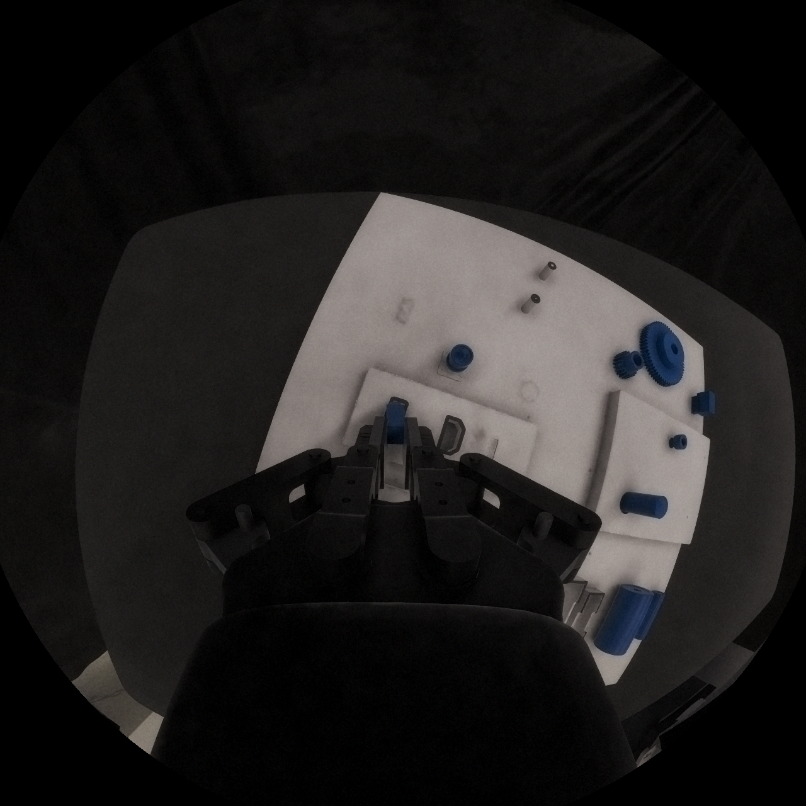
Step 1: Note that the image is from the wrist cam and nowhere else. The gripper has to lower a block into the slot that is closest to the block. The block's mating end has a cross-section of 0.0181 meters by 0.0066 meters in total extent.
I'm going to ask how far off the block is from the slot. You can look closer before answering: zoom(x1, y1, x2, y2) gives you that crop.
zoom(360, 370, 460, 470)
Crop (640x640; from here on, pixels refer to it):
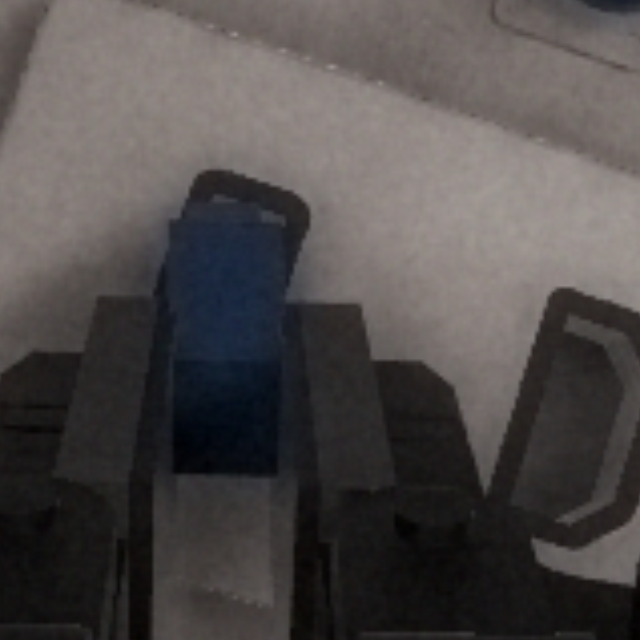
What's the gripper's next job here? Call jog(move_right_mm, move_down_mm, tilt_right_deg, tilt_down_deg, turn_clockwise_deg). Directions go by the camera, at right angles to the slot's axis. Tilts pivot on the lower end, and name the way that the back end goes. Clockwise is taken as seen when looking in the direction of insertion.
jog(-0.3, -0.2, 0, -27, 18)
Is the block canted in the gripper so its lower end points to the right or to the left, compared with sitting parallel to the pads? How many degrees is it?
1° left
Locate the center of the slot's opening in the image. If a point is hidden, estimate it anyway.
(217, 300)
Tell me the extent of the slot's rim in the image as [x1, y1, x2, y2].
[145, 190, 288, 412]
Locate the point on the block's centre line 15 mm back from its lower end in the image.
(224, 359)
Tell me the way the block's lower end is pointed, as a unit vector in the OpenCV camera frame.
[-0.04, -0.31, 0.95]
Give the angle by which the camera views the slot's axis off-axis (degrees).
6
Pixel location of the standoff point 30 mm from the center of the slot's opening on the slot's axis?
(223, 257)
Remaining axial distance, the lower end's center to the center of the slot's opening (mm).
Can't tell exactly when looking along the axis: roughly 0 to 10 mm. A look from the side would settle it.
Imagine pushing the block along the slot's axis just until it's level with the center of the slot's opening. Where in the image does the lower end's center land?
(220, 303)
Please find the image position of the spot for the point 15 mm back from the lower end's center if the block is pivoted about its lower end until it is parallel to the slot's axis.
(225, 275)
